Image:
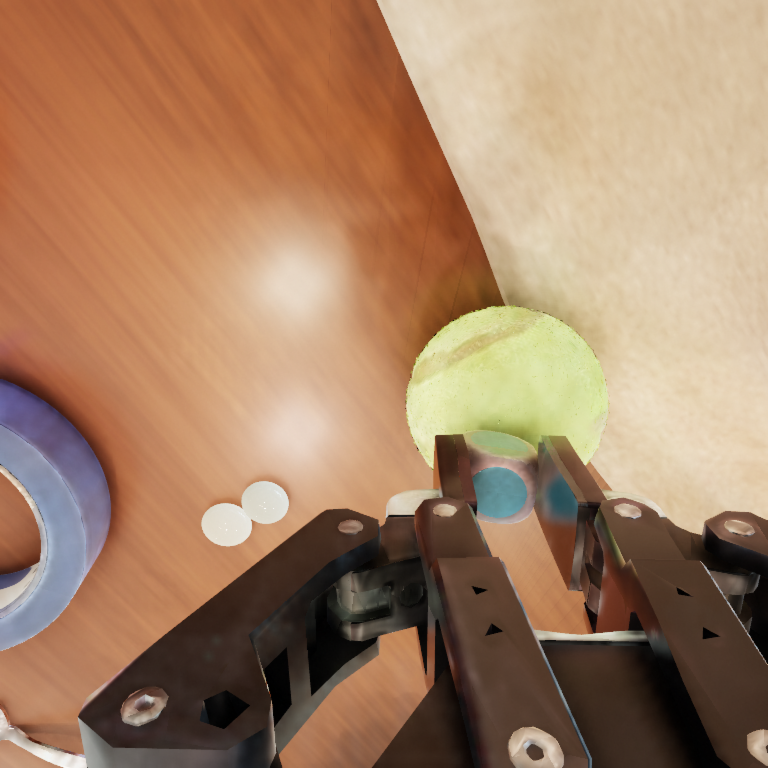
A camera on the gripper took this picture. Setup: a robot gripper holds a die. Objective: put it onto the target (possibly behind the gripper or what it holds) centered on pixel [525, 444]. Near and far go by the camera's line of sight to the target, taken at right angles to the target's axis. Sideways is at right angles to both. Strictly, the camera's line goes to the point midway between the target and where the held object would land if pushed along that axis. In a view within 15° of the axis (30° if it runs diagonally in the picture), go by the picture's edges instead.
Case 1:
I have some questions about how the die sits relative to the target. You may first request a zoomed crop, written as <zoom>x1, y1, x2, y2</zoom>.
<zoom>400, 370, 580, 550</zoom>
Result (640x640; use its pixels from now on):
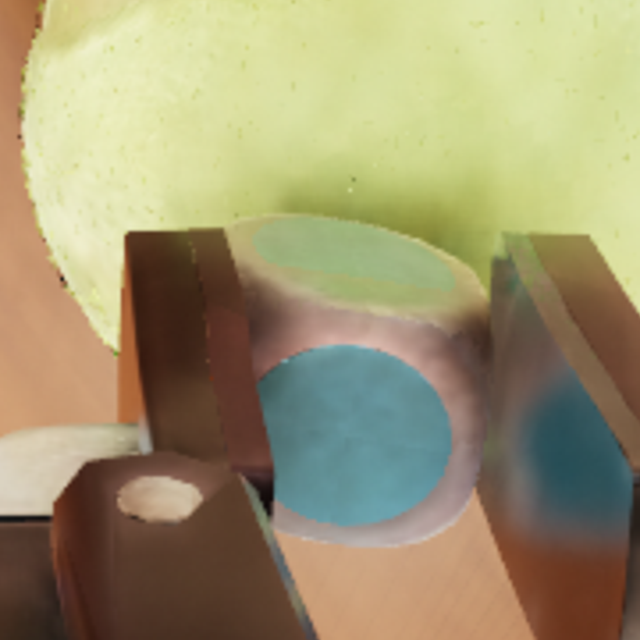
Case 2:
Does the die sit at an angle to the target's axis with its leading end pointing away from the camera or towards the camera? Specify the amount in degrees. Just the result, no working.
Away, 6°
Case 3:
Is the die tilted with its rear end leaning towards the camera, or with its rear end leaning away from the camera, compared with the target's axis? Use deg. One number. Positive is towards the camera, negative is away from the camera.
+6
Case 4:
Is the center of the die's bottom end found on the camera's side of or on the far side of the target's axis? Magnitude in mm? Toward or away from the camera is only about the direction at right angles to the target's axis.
0 mm
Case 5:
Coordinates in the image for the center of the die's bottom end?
[320, 321]
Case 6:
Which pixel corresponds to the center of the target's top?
[446, 264]
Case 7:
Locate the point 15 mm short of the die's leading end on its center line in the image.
[348, 396]
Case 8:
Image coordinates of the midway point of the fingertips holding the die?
[344, 356]
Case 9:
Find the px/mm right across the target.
12.8
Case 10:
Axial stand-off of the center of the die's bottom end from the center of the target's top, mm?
1 mm
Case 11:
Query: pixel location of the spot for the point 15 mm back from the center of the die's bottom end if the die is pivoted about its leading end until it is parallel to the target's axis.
[353, 417]
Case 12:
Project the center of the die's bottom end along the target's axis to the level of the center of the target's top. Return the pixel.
[318, 314]
